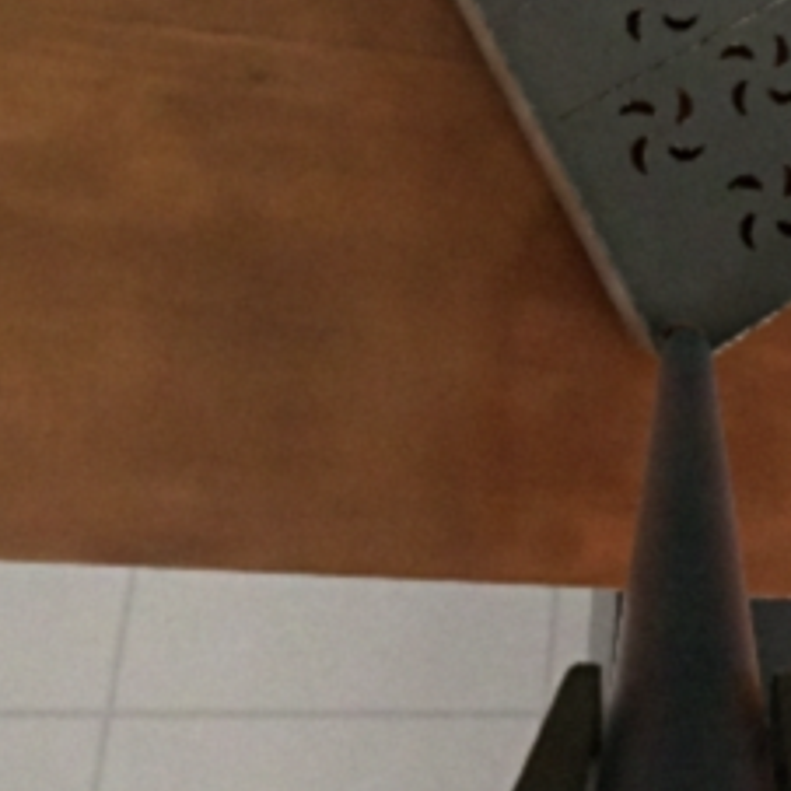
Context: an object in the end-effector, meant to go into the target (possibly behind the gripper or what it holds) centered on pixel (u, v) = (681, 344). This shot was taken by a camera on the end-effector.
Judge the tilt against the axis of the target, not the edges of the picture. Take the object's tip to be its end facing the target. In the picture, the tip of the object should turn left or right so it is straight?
left
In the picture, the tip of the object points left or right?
right
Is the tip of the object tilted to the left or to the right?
The tip is tilted to the right.
